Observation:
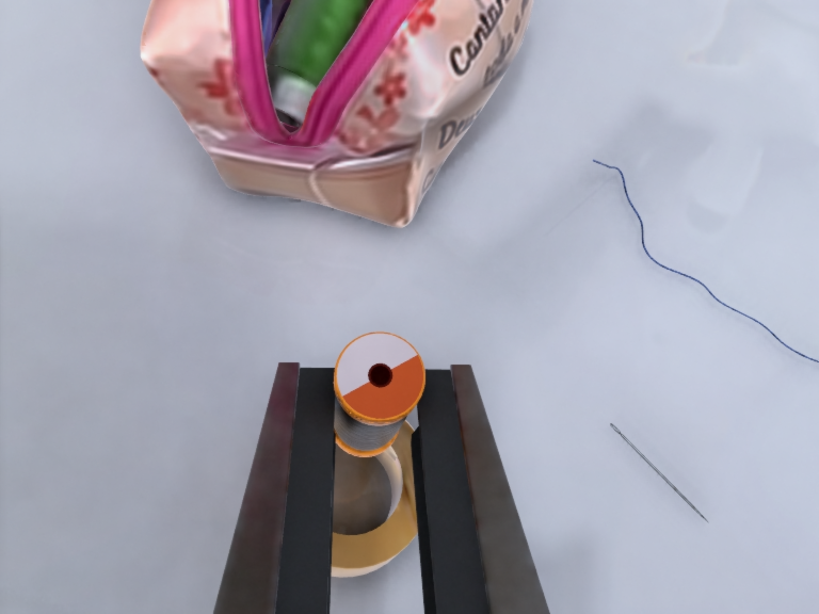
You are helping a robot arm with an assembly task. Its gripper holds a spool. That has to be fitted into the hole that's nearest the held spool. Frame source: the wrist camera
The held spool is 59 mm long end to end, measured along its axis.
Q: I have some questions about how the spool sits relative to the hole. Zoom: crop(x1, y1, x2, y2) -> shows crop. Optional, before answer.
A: crop(170, 270, 510, 610)
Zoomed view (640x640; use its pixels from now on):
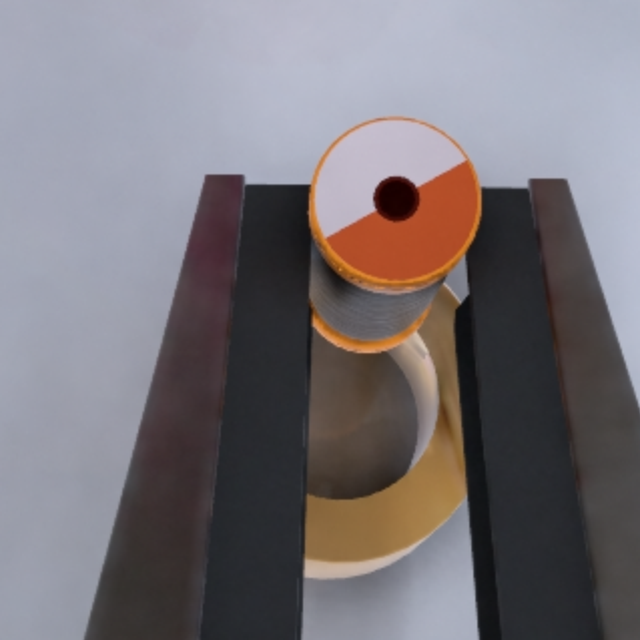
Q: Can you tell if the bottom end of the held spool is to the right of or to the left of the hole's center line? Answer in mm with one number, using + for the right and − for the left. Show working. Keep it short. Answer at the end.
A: Bottom at (366, 287), hole at (338, 393)
Gap along the axis ≈ 10.2 mm
Pushed straight in, it lands at (358, 305)
Its miss has a component of 18.8 px to the right
Scale that way ≈ 7.21 px/mm
Offset = 18.8 / 7.21 = 2.6 mm
=> +2.6
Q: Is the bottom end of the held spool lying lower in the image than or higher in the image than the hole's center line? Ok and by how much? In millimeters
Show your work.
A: Bottom at (366, 287), hole at (338, 393)
Gap along the axis ≈ 10.2 mm
Pushed straight in, it lands at (358, 305)
Its miss has a component of 88.4 px toward the top of the picture
Scale that way ≈ 7.15 px/mm
Offset = 88.4 / 7.15 = 12.4 mm
=> Higher, 12.4 mm
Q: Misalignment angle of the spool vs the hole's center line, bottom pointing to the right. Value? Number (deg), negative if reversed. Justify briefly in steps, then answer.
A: Bottom at (366, 287)
50 mm back along its center line: (391, 215)
If it were straight, that would be at (418, 171)
The difference has a component of 26.1 px to the left
At about 9.29 px/mm, that's 26.1 / 9.29 = 2.8 mm
Its top leans asin(2.8 / 50) = 3° that way, so its bottom points to the right
=> +3
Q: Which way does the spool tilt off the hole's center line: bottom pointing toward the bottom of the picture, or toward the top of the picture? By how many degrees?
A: Up, 6 deg
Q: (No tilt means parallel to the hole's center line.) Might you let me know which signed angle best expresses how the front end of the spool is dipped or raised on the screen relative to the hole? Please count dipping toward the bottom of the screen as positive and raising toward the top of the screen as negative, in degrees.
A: -6°
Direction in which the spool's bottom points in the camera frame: [-0.10, 0.28, 0.96]
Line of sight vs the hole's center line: 12 deg
